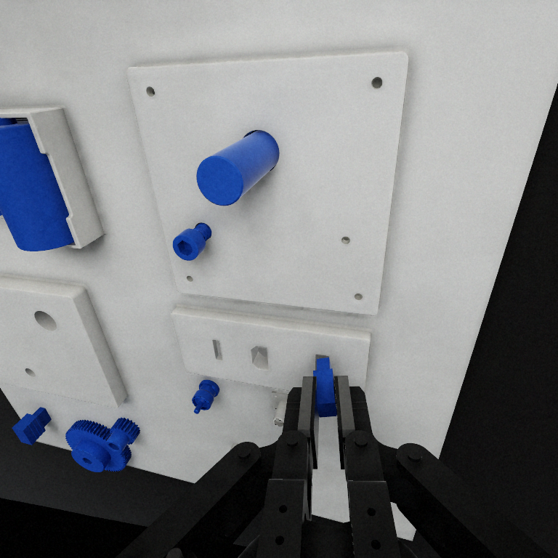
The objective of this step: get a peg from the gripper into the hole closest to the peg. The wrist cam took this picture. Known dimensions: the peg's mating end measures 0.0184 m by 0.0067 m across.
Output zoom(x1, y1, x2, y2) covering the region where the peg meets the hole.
zoom(270, 290, 390, 410)
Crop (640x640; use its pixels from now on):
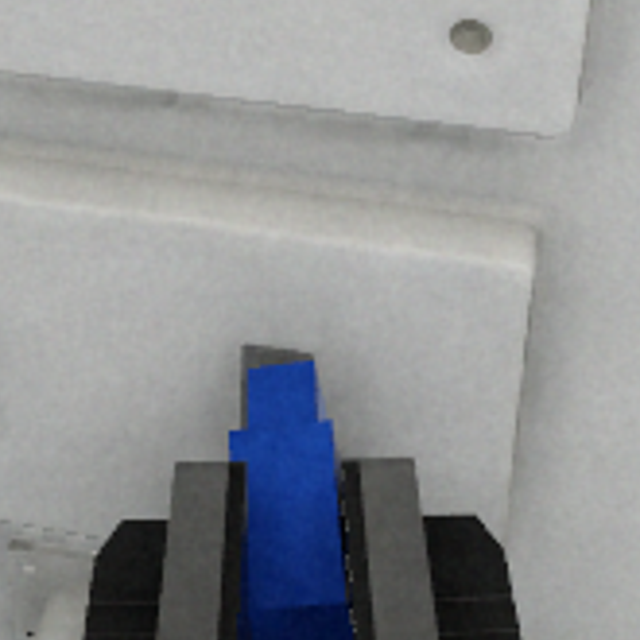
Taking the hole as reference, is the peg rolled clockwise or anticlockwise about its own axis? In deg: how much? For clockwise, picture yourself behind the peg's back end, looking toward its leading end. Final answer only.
anticlockwise, 11°
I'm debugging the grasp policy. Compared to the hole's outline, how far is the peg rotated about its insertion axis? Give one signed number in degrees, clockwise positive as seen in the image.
-11°
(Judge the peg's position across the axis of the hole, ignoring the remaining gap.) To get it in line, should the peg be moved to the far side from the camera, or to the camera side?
To the far side from the camera, 6 mm.
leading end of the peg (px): [296, 430]
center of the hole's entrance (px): [275, 416]
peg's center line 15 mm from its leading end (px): [300, 548]
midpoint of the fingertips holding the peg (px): [301, 588]
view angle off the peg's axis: 46°
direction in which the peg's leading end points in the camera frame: [0.09, -0.52, 0.85]
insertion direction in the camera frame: [0.26, -0.51, 0.82]
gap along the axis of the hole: 7 mm
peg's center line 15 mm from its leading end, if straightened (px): [272, 544]
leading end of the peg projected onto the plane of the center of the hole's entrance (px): [307, 380]
